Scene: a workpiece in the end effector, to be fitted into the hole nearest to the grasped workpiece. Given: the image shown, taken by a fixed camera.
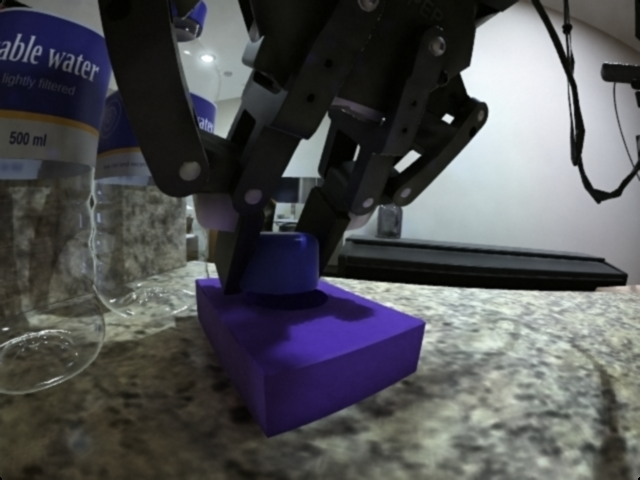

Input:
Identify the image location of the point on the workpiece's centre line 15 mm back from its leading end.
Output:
(278, 246)

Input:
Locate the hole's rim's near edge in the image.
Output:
(287, 310)

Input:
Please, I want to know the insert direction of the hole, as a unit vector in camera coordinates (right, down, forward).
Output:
[-0.05, 0.99, 0.11]

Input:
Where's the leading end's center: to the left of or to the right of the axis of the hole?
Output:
Left

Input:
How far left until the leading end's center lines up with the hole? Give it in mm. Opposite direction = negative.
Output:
-3.5

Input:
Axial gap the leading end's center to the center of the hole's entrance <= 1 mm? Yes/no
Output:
No

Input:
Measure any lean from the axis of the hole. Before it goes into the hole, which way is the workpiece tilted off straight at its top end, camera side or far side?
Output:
Far side

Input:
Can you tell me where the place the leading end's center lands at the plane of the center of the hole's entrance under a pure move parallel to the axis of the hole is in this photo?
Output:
(278, 295)

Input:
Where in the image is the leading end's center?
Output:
(278, 284)

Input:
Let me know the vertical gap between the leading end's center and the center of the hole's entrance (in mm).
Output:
4.6

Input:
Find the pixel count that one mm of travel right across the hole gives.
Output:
2.5

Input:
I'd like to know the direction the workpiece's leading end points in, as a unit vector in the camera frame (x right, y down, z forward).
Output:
[-0.02, 1.00, 0.06]

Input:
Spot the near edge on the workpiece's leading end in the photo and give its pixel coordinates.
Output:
(277, 294)

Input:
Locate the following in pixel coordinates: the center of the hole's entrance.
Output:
(286, 295)

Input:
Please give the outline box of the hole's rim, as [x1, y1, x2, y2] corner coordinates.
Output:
[245, 284, 328, 310]

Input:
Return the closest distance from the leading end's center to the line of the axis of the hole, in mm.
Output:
3.5
